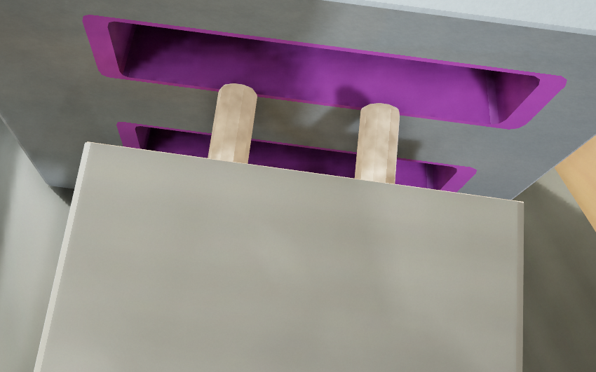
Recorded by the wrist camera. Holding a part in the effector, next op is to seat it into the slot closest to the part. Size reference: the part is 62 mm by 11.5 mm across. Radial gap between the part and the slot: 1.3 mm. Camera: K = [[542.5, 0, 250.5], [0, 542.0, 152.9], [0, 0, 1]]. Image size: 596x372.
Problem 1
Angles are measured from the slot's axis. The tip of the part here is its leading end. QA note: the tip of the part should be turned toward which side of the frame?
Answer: Left
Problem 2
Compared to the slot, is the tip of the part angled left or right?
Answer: Right.
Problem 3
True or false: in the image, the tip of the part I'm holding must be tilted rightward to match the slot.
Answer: False
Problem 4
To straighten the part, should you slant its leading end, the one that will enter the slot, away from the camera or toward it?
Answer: away
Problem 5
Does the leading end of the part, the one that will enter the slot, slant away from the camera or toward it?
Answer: toward
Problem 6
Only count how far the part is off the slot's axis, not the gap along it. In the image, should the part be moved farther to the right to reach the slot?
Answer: Yes
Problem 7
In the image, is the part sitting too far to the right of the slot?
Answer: No
